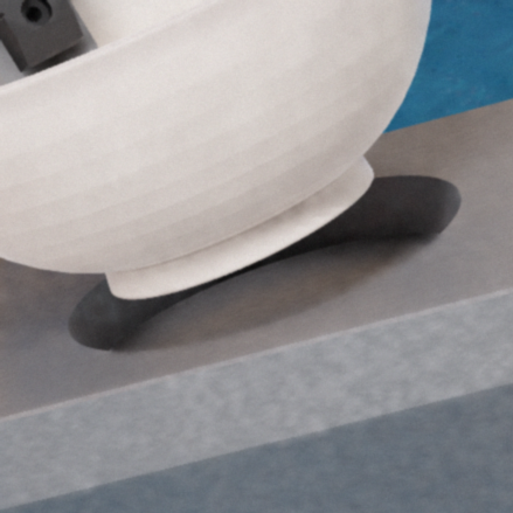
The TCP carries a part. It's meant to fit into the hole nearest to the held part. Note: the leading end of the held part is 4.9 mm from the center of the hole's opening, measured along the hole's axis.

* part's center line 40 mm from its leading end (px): (158, 45)
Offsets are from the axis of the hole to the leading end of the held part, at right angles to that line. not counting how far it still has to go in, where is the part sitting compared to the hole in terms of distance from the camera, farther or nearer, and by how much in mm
farther, 6.1 mm
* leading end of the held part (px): (243, 232)
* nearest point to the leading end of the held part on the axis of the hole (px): (257, 236)
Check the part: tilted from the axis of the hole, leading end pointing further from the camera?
no
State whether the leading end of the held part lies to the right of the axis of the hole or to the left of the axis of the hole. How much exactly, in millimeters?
left, 2.4 mm
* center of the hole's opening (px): (265, 259)
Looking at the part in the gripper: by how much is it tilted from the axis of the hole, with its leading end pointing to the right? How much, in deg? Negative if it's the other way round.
5
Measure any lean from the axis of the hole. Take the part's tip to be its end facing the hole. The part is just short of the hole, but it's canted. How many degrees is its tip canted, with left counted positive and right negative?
-5°
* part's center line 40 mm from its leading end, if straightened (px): (177, 40)
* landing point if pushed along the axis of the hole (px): (251, 255)
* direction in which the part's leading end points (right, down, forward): [0.38, 0.87, 0.31]
